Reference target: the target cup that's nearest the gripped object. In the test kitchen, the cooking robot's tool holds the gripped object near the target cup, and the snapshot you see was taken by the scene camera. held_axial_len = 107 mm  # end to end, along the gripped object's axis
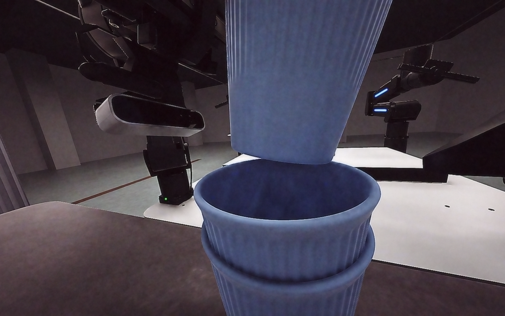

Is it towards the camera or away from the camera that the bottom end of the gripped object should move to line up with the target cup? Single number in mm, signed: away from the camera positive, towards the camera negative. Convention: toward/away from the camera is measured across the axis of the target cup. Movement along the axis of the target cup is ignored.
-12.5
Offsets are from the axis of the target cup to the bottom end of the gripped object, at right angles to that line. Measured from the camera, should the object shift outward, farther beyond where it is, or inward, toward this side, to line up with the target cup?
Inward
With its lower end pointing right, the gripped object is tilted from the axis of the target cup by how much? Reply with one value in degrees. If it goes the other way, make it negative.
-11
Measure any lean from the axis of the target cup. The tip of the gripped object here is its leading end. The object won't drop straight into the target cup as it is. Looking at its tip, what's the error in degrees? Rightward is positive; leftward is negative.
-11°
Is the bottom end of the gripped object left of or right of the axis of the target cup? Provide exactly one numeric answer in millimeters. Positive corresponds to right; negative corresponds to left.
1.4
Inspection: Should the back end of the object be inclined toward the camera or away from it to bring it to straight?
The back end should be inclined 2° toward the camera.
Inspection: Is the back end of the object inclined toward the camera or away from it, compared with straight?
The back end is inclined 2° away from the camera.
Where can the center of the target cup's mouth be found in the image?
(277, 174)
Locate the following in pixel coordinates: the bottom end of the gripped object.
(278, 152)
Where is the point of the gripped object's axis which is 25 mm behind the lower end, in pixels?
(285, 108)
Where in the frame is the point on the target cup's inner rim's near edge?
(278, 219)
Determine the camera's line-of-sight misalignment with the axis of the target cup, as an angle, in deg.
71
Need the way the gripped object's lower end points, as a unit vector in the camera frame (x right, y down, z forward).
[-0.11, 0.97, 0.19]
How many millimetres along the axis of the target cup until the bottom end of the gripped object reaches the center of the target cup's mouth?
8.9 mm
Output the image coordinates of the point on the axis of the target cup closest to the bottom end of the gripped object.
(276, 157)
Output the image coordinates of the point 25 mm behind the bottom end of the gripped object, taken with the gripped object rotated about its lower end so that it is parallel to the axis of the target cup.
(276, 108)
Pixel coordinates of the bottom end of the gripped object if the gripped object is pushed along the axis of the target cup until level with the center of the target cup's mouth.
(279, 167)
